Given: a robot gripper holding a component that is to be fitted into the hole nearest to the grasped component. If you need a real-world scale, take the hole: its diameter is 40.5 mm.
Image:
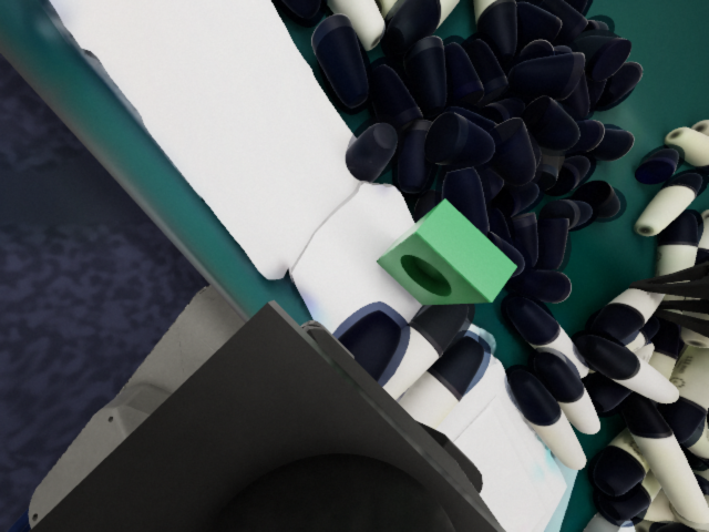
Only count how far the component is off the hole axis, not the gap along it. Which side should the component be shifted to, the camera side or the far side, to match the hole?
The far side, 7.3 mm.
